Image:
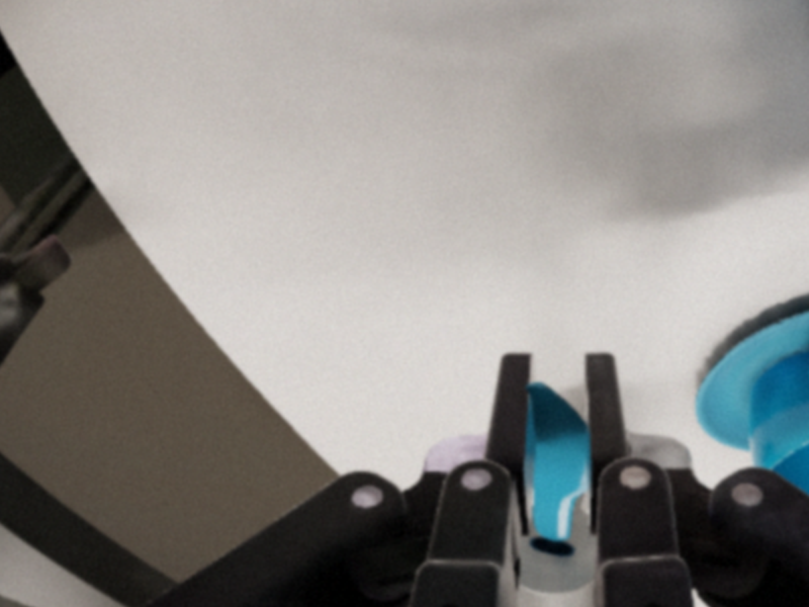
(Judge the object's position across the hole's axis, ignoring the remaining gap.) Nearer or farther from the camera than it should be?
farther
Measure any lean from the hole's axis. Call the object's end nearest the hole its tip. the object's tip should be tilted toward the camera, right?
yes
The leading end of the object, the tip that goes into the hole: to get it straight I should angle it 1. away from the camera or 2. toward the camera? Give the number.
2
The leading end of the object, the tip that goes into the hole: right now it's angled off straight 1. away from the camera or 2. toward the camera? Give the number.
1
